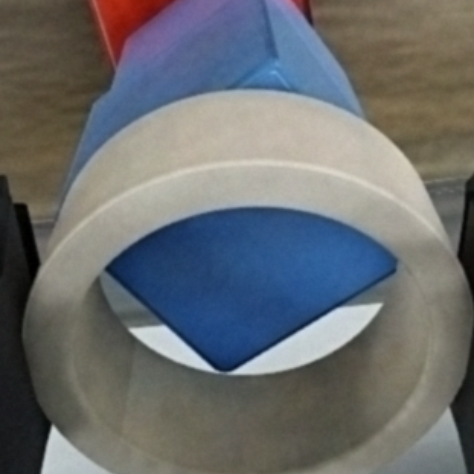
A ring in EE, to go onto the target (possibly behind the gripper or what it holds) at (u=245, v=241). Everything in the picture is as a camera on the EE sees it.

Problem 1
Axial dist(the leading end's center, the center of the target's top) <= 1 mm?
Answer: yes

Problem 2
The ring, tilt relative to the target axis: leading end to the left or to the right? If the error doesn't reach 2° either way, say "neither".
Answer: neither

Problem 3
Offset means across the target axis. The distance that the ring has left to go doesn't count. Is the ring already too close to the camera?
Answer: No

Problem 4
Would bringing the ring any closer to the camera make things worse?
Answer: No

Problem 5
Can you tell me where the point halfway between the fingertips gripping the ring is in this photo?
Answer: (250, 275)

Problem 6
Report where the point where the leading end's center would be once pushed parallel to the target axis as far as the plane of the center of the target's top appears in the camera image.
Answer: (249, 257)

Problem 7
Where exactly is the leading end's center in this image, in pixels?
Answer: (250, 262)

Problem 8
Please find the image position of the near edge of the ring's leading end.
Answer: (237, 87)

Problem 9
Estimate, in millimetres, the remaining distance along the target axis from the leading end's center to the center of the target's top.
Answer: 0.9 mm

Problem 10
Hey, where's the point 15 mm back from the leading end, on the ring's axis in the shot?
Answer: (254, 359)

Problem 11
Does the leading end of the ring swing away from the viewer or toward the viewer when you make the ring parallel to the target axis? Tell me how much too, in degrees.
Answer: 0°

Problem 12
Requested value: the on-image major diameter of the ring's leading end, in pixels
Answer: 379 px

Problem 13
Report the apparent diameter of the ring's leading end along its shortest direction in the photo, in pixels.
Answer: 309 px

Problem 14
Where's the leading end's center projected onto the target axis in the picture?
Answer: (246, 245)

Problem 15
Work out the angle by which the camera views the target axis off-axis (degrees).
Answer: 34°
